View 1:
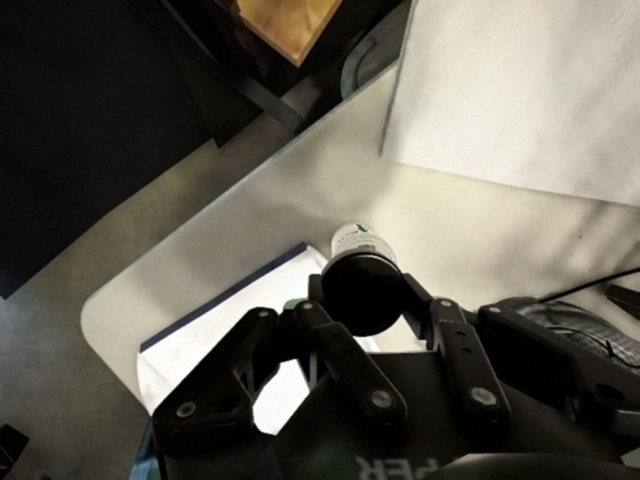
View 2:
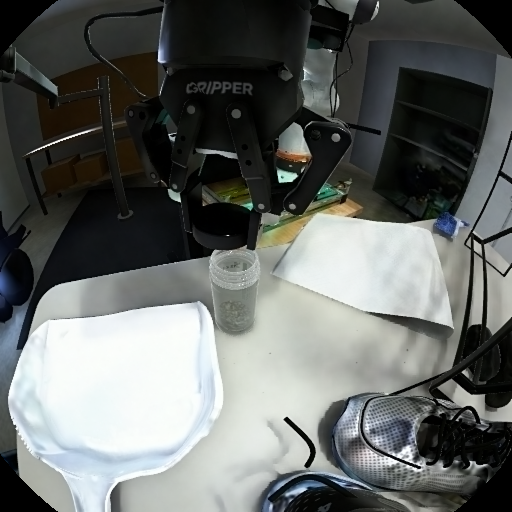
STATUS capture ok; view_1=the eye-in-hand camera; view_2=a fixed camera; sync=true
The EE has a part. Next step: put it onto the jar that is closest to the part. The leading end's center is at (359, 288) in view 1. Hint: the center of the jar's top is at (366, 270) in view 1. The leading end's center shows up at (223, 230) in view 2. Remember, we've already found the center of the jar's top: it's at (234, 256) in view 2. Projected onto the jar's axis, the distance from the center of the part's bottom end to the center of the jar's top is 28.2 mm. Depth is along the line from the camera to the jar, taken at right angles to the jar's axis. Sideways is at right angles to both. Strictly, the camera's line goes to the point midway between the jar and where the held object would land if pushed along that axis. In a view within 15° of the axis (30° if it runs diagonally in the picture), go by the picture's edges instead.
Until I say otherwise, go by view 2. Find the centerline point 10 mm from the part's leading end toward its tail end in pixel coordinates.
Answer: (224, 220)
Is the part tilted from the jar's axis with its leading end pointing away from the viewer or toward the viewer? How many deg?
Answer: away, 1°
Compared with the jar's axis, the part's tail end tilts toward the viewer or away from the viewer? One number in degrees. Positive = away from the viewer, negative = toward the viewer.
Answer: -1
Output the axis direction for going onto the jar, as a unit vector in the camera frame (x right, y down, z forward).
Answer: [-0.06, 0.76, 0.65]
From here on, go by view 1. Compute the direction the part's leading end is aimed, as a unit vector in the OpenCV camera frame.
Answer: [-0.02, -0.16, 0.99]
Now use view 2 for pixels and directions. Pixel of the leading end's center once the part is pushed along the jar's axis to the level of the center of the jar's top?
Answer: (224, 256)
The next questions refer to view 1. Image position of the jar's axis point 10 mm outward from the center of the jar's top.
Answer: (369, 274)
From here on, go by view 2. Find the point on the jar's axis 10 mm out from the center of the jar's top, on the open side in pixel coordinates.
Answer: (234, 248)
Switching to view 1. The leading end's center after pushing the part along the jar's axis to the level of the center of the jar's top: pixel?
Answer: (354, 275)
